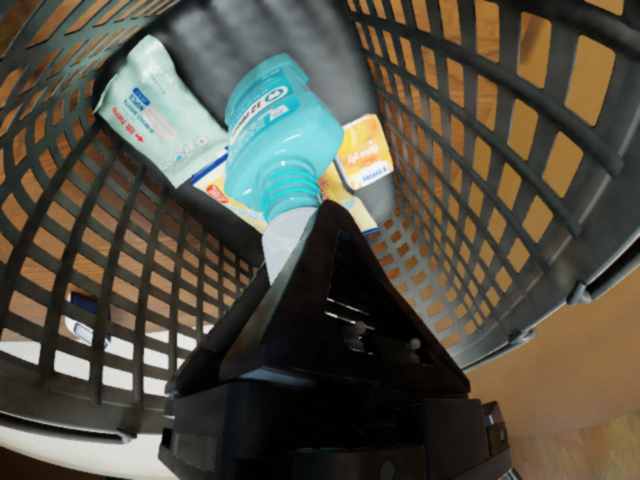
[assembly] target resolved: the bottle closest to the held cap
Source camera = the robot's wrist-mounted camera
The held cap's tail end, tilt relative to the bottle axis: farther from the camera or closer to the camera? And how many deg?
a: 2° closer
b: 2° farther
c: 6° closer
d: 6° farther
d

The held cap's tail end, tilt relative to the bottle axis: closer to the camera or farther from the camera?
Farther

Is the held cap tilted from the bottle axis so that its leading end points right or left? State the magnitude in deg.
1° right

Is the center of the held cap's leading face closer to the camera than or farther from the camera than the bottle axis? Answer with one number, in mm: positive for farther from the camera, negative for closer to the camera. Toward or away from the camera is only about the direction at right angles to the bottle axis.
2.6

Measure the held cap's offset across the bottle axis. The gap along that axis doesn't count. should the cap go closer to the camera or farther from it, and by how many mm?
closer to the camera, 2.6 mm
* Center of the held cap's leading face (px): (299, 228)
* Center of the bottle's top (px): (296, 220)
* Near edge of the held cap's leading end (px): (293, 209)
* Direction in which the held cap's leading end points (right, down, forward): [-0.24, -0.83, 0.50]
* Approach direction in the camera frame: [-0.25, -0.77, 0.58]
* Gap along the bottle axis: 3.0 mm
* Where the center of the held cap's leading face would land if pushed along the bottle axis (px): (297, 224)
